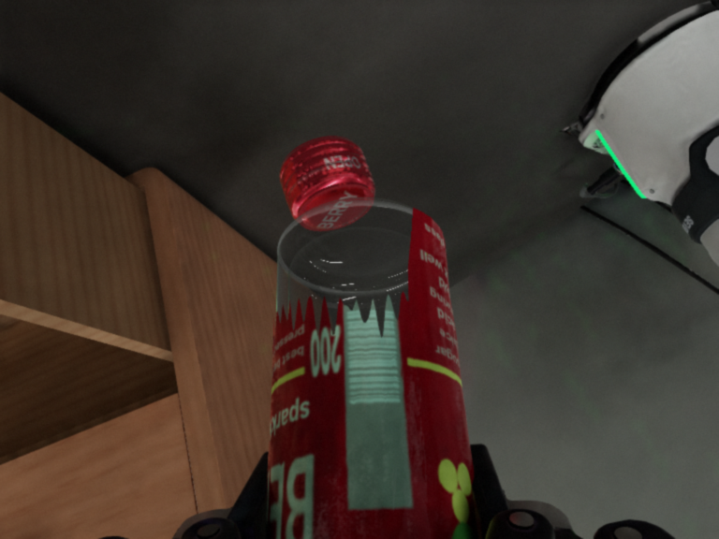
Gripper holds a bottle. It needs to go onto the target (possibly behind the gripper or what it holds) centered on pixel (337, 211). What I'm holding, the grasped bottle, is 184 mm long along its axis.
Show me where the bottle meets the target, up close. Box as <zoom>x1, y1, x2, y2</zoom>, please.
<zoom>150, 70, 590, 510</zoom>
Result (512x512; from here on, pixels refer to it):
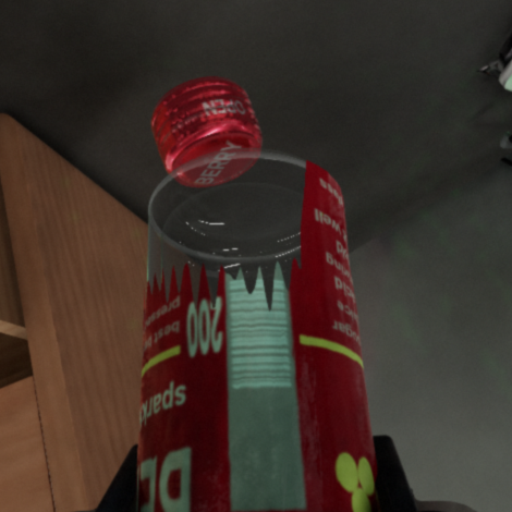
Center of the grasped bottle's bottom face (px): [245, 201]
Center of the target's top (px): [218, 164]
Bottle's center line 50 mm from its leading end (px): [251, 372]
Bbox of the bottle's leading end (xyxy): [155, 143, 333, 246]
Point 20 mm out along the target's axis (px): [240, 228]
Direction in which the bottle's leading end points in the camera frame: [-0.03, -0.85, 0.53]
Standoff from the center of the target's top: 7 mm
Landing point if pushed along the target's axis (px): [238, 181]
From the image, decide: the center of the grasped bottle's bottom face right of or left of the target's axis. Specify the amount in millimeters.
Right, 4 mm
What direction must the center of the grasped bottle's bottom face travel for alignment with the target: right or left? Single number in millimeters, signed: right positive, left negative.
-4
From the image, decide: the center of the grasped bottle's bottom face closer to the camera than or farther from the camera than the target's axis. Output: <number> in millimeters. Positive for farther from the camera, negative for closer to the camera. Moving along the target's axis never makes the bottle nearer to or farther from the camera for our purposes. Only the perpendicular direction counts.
13
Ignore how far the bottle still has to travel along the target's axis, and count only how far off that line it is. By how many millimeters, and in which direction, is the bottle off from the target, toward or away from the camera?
13 mm away from the camera
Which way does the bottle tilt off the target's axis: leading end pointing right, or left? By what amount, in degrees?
Right, 14 deg
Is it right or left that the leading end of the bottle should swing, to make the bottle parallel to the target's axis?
Left
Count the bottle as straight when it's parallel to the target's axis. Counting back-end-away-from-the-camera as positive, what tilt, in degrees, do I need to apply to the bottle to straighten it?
10 degrees
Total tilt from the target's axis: 17 deg
